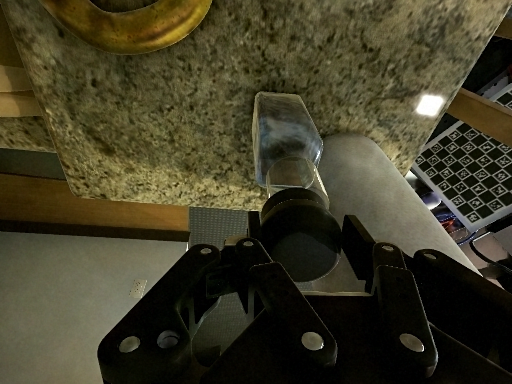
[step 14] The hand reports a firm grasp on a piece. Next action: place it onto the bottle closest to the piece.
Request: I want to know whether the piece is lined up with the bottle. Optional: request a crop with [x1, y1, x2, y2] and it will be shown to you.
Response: [220, 150, 360, 290]
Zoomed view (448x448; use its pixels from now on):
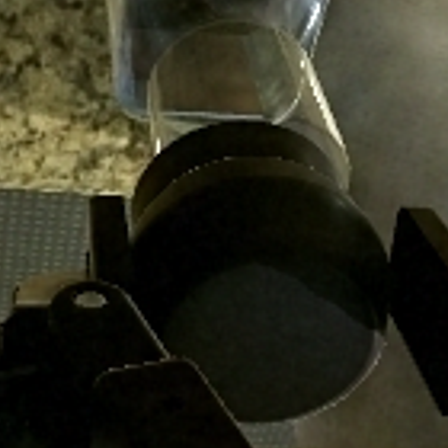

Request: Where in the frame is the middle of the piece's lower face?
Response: (235, 212)

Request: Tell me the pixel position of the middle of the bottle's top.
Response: (255, 192)

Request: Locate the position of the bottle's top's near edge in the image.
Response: (240, 122)

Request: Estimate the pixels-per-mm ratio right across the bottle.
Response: 4.4

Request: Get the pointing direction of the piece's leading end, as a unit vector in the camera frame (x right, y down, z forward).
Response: [-0.01, -0.49, 0.87]

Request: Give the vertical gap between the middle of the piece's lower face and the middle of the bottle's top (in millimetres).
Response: 5.4

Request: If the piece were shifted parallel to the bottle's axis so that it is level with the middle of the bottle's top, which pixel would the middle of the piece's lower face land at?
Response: (232, 195)

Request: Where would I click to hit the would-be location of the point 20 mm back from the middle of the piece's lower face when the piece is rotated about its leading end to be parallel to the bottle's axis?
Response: (250, 280)

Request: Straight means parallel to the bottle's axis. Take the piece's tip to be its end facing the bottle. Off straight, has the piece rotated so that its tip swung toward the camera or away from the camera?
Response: Away from the camera

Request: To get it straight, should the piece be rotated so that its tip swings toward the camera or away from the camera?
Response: Toward the camera

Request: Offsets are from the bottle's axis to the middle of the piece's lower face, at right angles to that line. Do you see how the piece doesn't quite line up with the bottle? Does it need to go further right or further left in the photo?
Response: It needs to go further right.

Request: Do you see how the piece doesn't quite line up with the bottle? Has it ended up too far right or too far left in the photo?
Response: It's ended up too far left.
